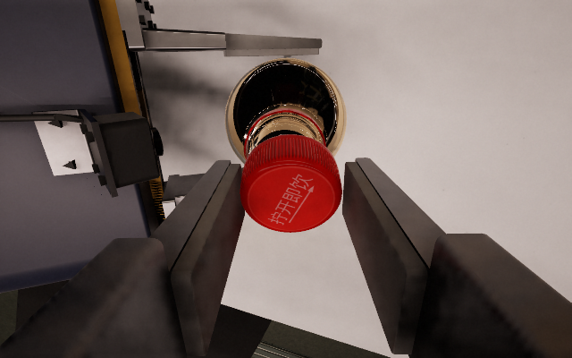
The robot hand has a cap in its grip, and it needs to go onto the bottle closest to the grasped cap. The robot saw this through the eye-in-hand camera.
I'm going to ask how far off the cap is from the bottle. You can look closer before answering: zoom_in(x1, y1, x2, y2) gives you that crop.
zoom_in(200, 110, 350, 260)
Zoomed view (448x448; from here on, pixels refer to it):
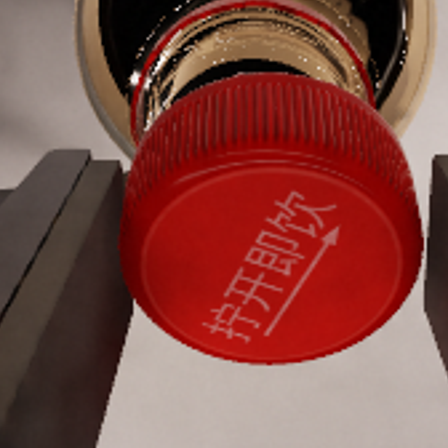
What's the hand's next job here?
Swing the cap's back end 16° closer to the camera, pivoting on its leading end. Move the cap 2 mm left and 2 mm closer to the camera. Then push it straight on.
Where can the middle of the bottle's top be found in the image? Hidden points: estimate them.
(253, 156)
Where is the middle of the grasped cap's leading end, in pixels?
(269, 192)
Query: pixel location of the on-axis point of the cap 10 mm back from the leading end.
(270, 254)
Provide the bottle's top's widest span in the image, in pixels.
228
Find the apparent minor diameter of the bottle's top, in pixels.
213
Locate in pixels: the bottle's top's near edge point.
(252, 42)
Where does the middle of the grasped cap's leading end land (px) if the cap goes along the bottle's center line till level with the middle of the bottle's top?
(268, 177)
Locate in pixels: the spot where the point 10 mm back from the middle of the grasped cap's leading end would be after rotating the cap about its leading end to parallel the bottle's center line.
(270, 231)
